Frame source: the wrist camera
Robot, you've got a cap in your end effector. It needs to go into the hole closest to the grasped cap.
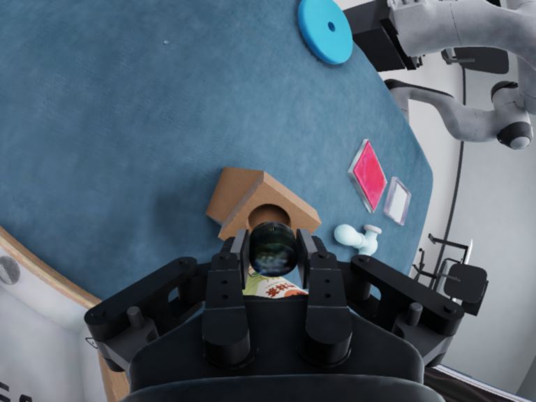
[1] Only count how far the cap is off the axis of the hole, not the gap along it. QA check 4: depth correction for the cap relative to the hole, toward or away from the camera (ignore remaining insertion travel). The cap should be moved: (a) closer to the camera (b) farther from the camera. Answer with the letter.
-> b

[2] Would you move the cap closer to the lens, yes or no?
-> No

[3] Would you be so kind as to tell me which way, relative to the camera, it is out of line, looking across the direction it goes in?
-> Toward the camera

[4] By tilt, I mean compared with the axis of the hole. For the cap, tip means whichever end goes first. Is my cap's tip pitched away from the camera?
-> No.

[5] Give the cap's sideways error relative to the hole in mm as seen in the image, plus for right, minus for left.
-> +2.3 mm

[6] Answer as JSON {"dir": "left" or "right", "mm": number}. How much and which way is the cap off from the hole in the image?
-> {"dir": "right", "mm": 2.3}

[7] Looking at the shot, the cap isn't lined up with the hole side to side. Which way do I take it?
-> Left
